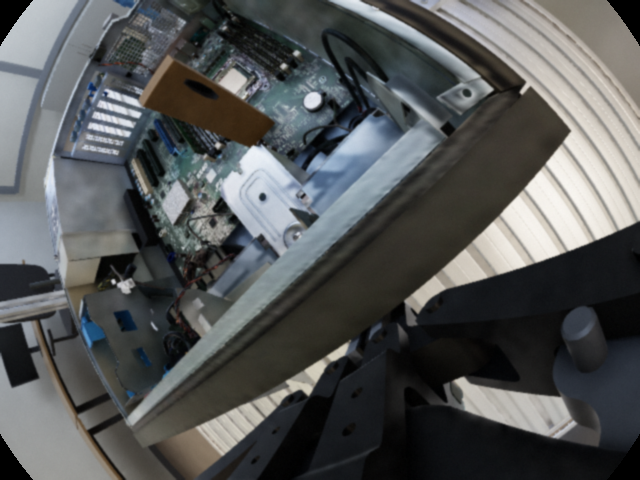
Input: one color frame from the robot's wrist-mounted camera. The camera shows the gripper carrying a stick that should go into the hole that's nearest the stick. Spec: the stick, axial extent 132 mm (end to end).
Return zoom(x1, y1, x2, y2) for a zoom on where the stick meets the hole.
zoom(150, 50, 390, 290)
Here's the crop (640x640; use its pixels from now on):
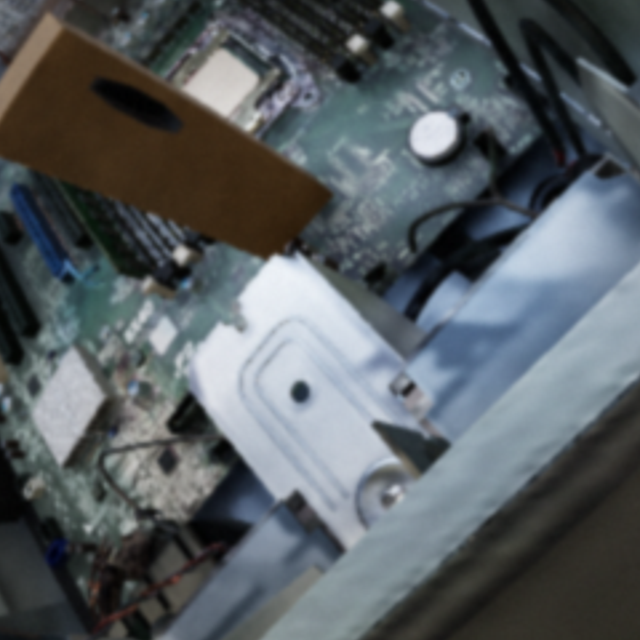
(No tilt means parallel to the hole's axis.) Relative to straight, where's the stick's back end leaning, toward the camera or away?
It's leaning toward the camera.
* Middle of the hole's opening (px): [139, 106]
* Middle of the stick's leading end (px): [411, 432]
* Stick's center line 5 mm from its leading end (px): [426, 450]
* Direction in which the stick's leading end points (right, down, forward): [-0.61, -0.74, 0.29]
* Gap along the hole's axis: 131 mm
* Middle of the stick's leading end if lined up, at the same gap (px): [426, 419]
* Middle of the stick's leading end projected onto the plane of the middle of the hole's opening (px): [129, 115]
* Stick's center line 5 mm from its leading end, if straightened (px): [428, 450]
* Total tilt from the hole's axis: 6°
